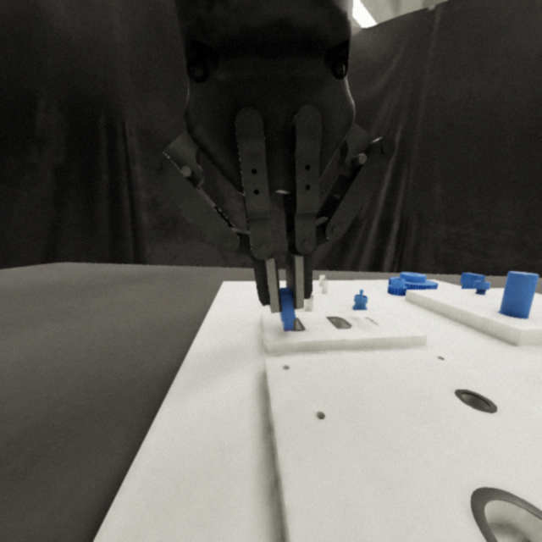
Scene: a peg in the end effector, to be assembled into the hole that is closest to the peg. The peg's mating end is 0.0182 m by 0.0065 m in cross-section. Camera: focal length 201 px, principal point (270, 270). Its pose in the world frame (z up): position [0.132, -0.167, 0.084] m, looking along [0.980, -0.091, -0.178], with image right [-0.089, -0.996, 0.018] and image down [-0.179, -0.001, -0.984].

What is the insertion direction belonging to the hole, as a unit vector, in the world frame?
[0.00, 0.00, -1.00]
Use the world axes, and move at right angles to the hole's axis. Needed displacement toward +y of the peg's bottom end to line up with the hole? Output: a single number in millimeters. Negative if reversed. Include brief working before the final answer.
Move to the right ≈ 6.5 mm, along [-0.20, -0.98, 0.00]
Move away from the viewer ≈ 10.4 mm, along [0.98, -0.20, 0.00]
y: 6.5 × -0.98 + 10.4 × -0.2 = -8.4 mm
So: -8.4
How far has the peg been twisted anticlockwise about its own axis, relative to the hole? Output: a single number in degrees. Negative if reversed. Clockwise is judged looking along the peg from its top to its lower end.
1
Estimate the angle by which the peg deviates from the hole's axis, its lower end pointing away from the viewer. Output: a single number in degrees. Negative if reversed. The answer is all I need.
15
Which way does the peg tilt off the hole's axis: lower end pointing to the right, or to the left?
Right
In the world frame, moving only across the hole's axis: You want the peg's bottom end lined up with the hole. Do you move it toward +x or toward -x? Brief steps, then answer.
Move to the right ≈ 6.5 mm, along [-0.20, -0.98, 0.00]
Move away from the viewer ≈ 10.4 mm, along [0.98, -0.20, 0.00]
x: 6.5 × -0.2 + 10.4 × 0.98 = 8.9 mm
So: +x
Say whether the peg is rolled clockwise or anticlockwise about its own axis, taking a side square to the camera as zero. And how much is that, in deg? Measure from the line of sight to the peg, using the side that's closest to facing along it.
Anticlockwise, 10°
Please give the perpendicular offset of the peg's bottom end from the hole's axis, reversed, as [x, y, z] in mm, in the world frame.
[8.9, -8.4, 0.0]
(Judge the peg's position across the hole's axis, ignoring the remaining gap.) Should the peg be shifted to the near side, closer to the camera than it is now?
No
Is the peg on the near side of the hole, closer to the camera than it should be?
Yes
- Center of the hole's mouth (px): (294, 323)
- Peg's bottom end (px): (286, 322)
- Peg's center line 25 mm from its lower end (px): (284, 293)
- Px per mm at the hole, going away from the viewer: 0.6
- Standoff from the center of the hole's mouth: 5.2 mm
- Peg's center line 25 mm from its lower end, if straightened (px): (287, 289)
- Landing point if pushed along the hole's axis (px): (285, 329)
